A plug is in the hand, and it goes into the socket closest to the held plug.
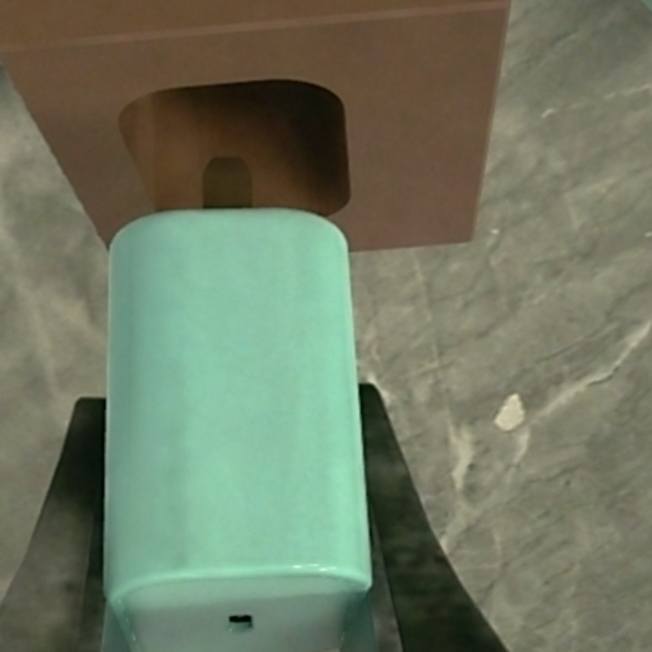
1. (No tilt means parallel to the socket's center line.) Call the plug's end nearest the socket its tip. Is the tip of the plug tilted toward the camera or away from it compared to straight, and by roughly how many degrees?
Away from the camera, 7°

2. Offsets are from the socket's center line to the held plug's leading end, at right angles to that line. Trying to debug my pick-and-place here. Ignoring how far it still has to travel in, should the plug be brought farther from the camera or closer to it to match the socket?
Farther

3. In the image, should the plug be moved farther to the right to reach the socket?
Yes

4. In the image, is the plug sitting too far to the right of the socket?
No

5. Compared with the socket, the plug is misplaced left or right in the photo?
Left

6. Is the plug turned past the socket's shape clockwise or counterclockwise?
clockwise
